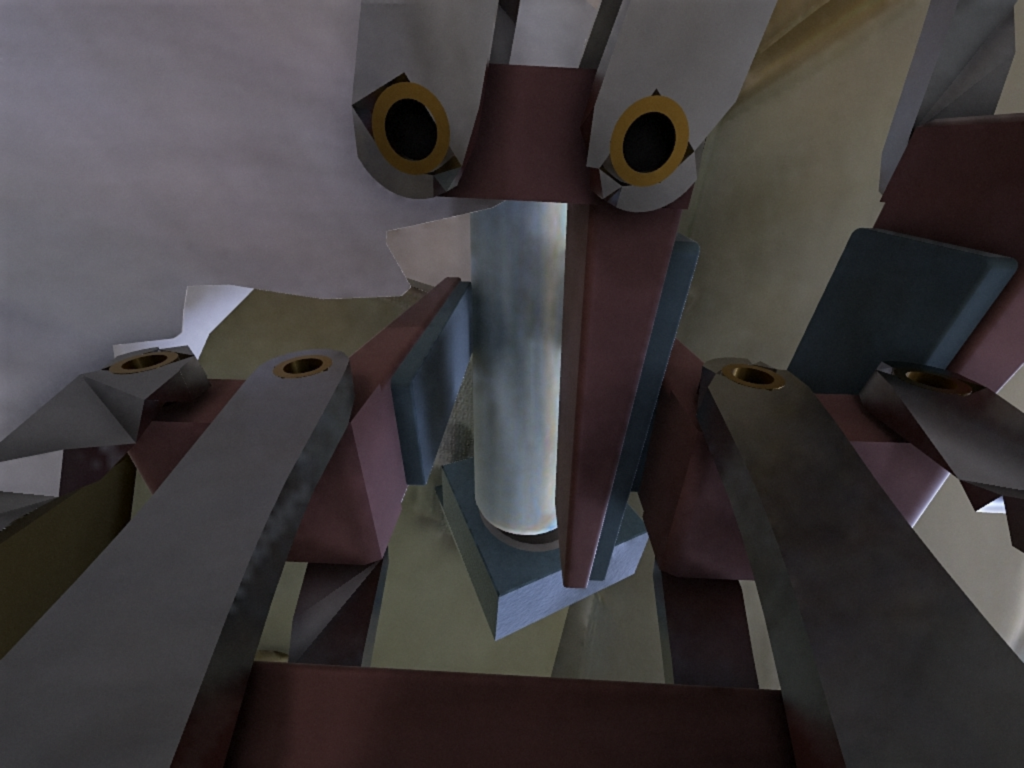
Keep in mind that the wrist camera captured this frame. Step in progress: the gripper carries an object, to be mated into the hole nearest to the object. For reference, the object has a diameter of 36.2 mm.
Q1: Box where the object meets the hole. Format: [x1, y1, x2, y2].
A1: [190, 168, 790, 768]
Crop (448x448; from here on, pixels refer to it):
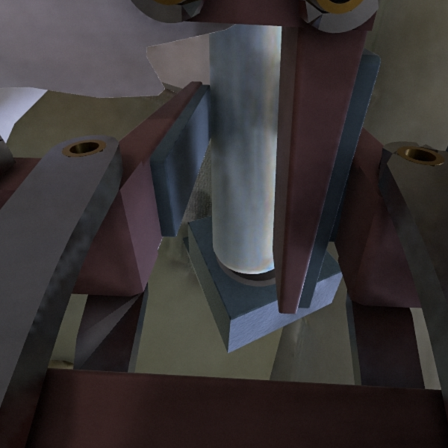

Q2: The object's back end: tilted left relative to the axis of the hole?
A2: Yes

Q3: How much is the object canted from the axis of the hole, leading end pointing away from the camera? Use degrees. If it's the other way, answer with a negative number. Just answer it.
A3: -9

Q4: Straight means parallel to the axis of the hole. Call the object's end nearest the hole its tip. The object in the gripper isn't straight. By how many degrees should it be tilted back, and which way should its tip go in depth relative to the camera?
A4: 9°, tip away from the camera

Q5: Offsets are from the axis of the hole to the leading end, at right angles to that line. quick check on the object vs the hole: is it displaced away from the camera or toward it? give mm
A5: toward the camera, 10.0 mm
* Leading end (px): (250, 248)
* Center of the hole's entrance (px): (255, 250)
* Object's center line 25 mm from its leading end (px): (251, 203)
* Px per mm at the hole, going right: 1.9
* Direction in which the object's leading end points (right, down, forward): [0.01, 0.92, 0.39]
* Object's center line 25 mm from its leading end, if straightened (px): (255, 209)
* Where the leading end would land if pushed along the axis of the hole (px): (248, 264)
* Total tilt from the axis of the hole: 11°
